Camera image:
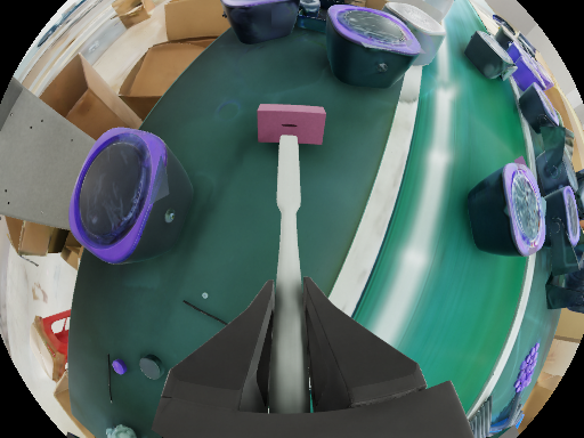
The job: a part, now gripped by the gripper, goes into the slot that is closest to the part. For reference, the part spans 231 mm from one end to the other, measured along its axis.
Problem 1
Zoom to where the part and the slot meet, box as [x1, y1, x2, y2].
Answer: [240, 80, 360, 200]
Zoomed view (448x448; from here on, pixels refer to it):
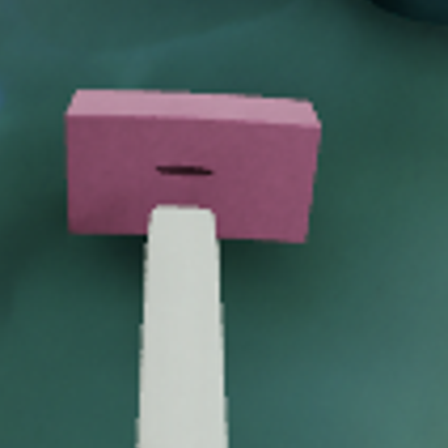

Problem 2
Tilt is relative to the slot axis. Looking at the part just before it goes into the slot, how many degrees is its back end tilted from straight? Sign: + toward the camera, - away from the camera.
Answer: -5°

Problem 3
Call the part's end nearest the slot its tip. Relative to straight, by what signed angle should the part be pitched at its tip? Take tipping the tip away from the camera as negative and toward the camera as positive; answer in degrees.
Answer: -5°

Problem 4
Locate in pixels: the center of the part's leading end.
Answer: (182, 208)

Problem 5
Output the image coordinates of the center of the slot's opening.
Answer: (184, 170)

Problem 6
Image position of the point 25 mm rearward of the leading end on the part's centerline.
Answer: (182, 257)

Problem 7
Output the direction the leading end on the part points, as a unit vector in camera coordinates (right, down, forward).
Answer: [-0.01, -0.78, 0.62]

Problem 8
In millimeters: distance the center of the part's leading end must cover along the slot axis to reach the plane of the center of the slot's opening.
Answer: Unclear from this far: about 20 to 47 mm. A closer look would help.

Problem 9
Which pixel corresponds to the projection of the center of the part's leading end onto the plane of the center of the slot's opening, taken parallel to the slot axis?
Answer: (183, 166)

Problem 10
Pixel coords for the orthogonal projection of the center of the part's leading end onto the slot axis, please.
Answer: (183, 214)
